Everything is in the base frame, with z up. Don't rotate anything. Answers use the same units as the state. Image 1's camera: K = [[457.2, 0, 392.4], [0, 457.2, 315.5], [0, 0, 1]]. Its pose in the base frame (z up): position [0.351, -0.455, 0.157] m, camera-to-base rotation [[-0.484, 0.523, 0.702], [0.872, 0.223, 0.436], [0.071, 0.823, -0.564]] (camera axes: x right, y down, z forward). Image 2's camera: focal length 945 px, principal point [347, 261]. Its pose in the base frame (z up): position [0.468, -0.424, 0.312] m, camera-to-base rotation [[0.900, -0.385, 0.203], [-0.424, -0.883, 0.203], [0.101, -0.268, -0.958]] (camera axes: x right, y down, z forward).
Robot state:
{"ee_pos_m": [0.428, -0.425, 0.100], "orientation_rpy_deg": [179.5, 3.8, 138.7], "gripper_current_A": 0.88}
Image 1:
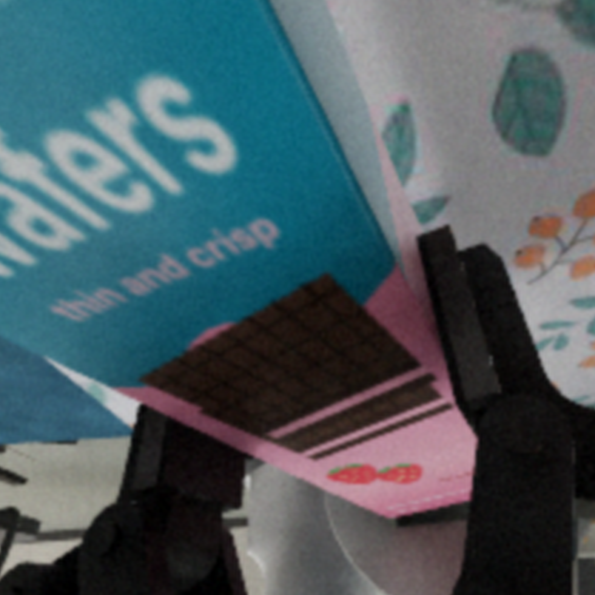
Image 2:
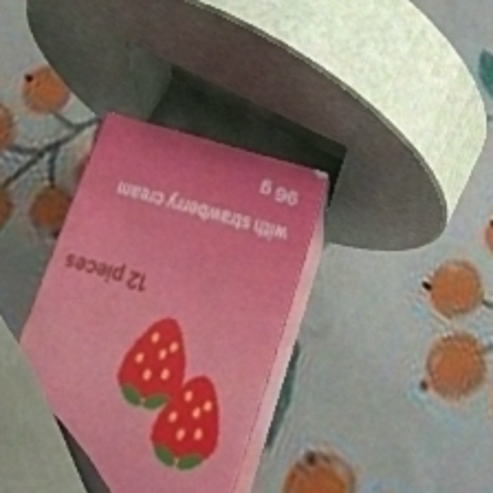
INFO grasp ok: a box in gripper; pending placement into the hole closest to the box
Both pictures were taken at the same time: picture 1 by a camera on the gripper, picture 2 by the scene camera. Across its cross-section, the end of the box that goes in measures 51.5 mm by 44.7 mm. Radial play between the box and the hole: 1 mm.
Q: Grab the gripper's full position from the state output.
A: [0.428, -0.425, 0.100]
